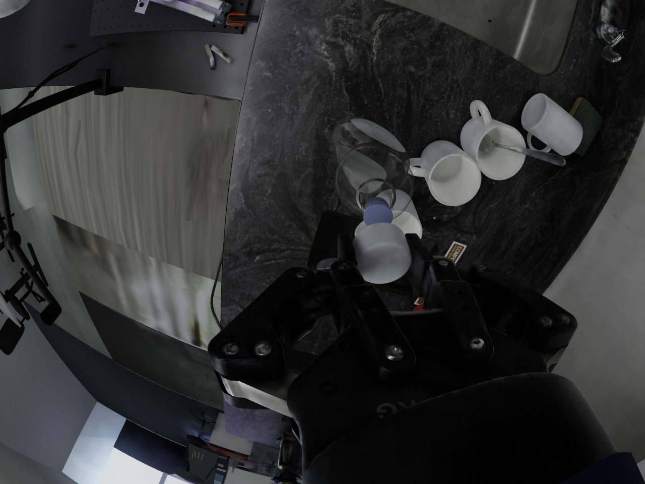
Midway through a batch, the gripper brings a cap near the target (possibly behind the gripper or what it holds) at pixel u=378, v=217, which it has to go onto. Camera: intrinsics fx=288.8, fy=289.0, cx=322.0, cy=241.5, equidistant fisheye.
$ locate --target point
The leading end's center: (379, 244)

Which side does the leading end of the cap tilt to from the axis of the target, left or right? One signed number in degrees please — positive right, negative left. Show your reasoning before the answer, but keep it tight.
Leading end at (379, 244)
10 mm back along its center line: (382, 255)
If it were straight, that would be at (379, 254)
The difference has a component of 2.4 px right
At about 1.78 px/mm, that's 2.4 / 1.78 = 1.3 mm
Its rear end leans asin(1.3 / 10) = 7° that way, so its leading end points left
Answer: -7
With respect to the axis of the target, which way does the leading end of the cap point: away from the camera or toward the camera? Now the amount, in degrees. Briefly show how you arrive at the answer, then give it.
Leading end at (379, 244)
10 mm back along its center line: (382, 255)
If it were straight, that would be at (379, 254)
The difference has a component of 1.8 px away from the camera
At about 1.45 px/mm, that's 1.8 / 1.45 = 1.2 mm
Its rear end leans asin(1.2 / 10) = 7° that way, so its leading end points toward the camera
Answer: toward, 7 degrees
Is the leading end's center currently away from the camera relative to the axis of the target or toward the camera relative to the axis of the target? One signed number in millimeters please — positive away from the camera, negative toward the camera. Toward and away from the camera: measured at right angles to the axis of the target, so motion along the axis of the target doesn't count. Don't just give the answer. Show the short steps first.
Leading end at (379, 244), target at (378, 217)
Gap along the axis ≈ 35.5 mm
Pushed straight on, it lands at (377, 215)
Its miss has a component of 2.3 px toward the camera
Scale that way ≈ 1.27 px/mm
Offset = 2.3 / 1.27 = 1.8 mm
Answer: -1.8
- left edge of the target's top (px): (363, 218)
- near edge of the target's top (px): (377, 204)
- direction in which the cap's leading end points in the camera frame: [-0.02, -0.64, 0.77]
